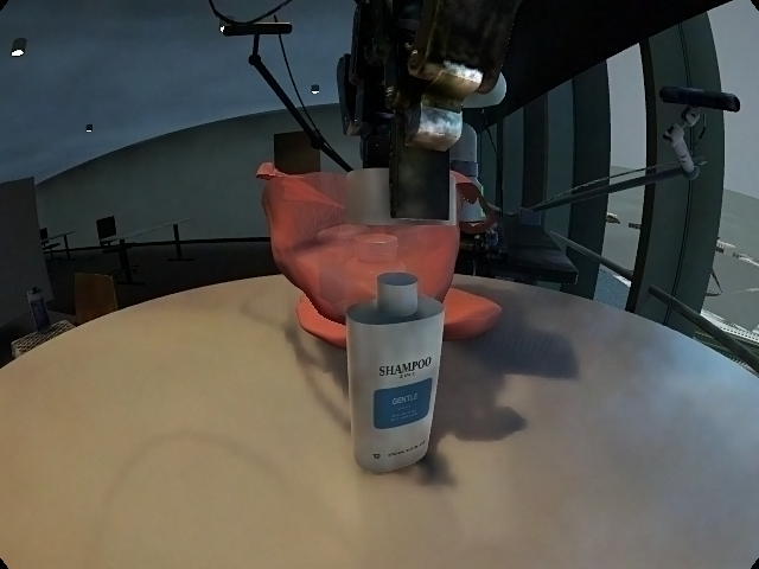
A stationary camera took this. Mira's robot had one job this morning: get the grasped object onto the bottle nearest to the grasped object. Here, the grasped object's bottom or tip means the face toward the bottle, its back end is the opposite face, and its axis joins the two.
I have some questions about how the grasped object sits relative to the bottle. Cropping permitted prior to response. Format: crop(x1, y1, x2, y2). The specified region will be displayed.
crop(340, 190, 500, 350)
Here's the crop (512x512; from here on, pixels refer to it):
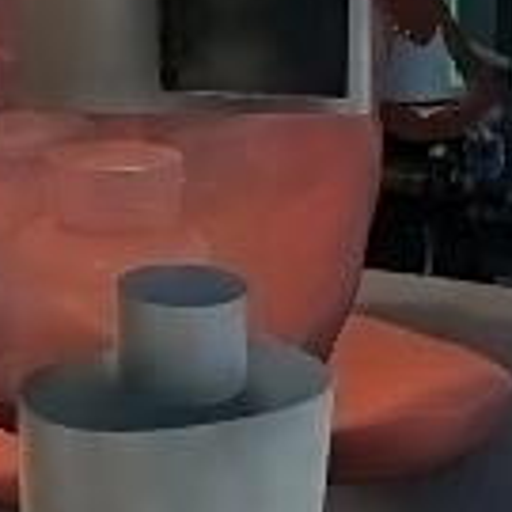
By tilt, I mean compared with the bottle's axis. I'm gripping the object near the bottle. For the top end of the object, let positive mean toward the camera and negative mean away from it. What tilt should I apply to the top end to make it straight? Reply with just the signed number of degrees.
8.4
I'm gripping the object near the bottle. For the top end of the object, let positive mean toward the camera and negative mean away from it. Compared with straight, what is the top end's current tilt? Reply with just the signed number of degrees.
-8.4
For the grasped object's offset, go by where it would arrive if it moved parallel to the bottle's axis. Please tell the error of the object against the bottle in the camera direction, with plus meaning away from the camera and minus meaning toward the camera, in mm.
-2.5 mm
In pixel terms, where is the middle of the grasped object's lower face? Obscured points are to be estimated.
(198, 110)
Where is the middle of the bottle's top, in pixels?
(182, 284)
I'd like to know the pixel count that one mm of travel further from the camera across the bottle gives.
2.4
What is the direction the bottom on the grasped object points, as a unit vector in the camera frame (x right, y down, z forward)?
[0.00, 0.98, 0.20]
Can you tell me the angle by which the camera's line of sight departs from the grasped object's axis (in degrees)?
89.0
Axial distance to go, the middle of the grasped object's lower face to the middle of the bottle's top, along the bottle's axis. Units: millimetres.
24.0 mm
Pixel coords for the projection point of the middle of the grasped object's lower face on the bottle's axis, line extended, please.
(187, 107)
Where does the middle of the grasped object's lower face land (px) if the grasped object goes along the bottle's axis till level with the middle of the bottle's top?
(193, 290)
